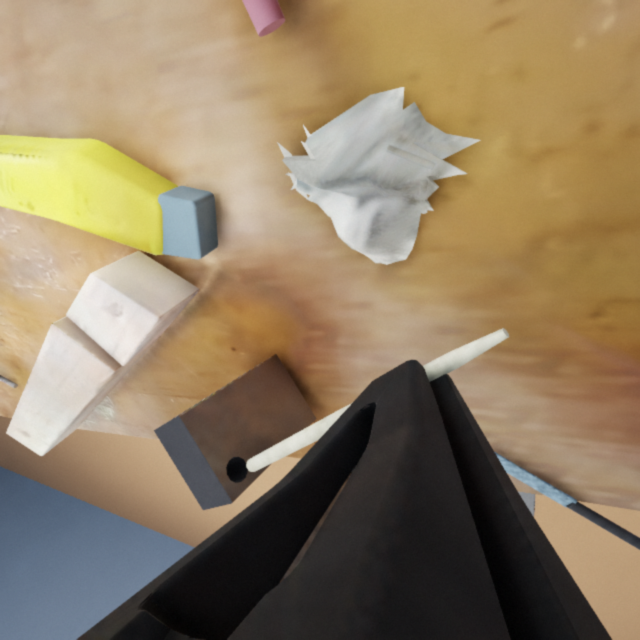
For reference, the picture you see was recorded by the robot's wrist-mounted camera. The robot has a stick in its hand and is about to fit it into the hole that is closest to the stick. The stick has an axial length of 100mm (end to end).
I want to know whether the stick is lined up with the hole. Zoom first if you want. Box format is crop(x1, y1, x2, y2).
crop(190, 420, 290, 520)
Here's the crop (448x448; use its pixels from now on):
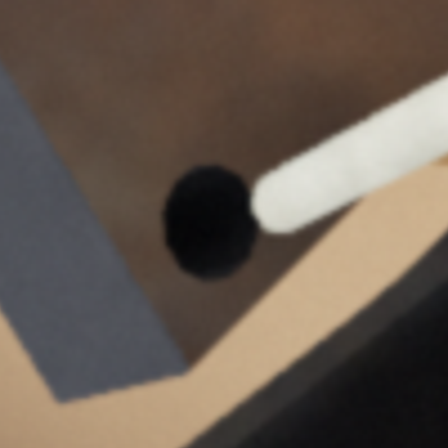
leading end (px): [278, 202]
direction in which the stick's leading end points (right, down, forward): [-0.61, 0.50, 0.62]
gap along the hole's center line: 9.5 mm
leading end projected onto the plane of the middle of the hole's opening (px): [215, 223]
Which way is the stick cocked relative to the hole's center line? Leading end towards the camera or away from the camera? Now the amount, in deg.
away, 3°
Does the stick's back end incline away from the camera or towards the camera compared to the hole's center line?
towards
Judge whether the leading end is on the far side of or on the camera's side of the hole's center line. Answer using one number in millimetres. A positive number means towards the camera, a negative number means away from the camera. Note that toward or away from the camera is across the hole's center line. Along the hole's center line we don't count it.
-0.3
